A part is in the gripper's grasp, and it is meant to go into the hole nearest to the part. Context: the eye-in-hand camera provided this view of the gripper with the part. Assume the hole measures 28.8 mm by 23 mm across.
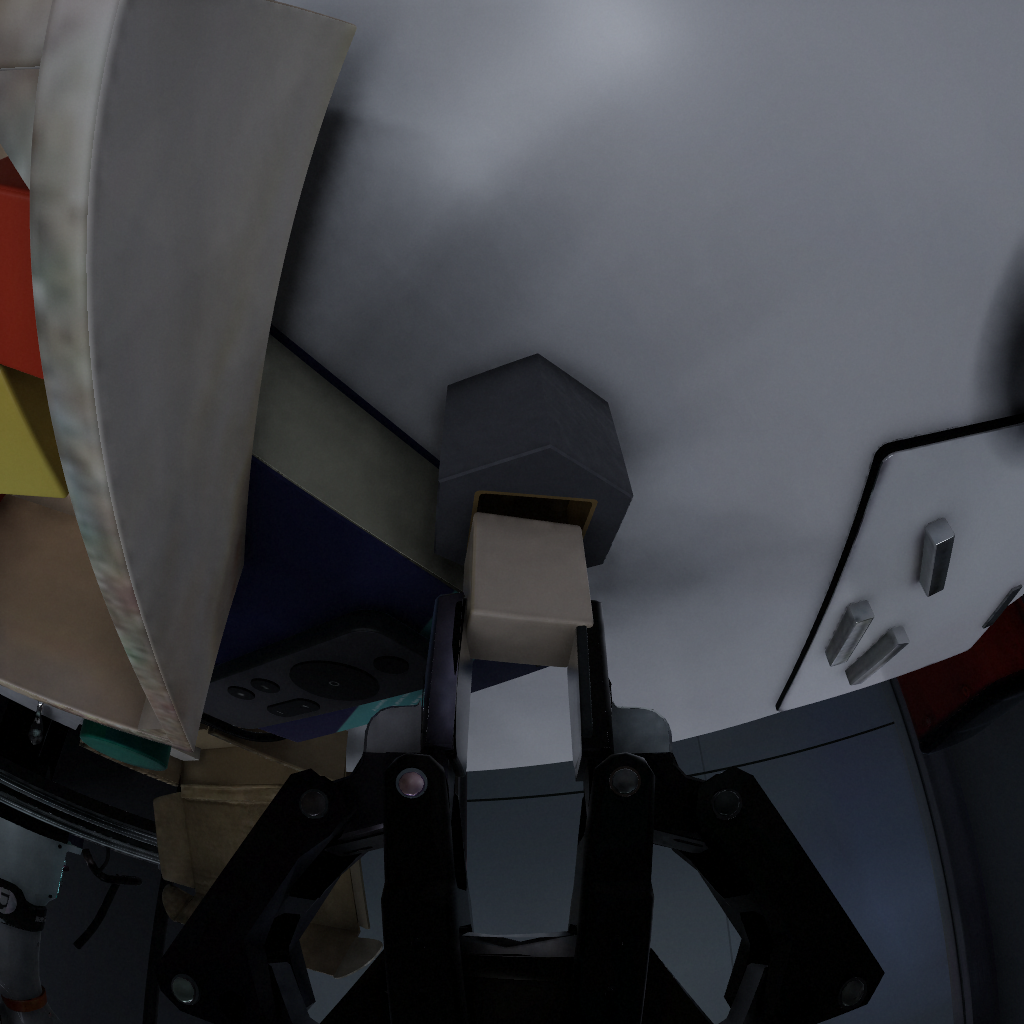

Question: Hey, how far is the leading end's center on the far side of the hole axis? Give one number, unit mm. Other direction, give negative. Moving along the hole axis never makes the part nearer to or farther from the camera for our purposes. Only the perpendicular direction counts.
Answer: 1.5
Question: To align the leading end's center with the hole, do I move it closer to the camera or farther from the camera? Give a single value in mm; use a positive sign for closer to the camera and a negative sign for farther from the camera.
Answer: 1.5
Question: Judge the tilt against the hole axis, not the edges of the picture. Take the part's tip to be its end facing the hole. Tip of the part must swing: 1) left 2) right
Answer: 1
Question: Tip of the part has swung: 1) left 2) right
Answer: 2
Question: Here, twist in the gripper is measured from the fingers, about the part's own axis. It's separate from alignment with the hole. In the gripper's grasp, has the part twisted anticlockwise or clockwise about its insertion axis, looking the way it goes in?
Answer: Clockwise
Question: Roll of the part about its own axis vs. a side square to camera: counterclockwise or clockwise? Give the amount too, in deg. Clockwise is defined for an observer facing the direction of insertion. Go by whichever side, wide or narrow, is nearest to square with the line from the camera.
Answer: 10° clockwise
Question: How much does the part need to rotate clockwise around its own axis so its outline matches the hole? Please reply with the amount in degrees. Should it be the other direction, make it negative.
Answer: -2
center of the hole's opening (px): [529, 527]
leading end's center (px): [520, 544]
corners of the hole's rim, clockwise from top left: [479, 492], [593, 502], [572, 557], [470, 550]
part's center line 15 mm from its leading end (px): [519, 592]
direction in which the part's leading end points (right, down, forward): [0.02, -0.73, 0.68]
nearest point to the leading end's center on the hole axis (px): [530, 540]
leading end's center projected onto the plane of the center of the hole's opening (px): [519, 532]
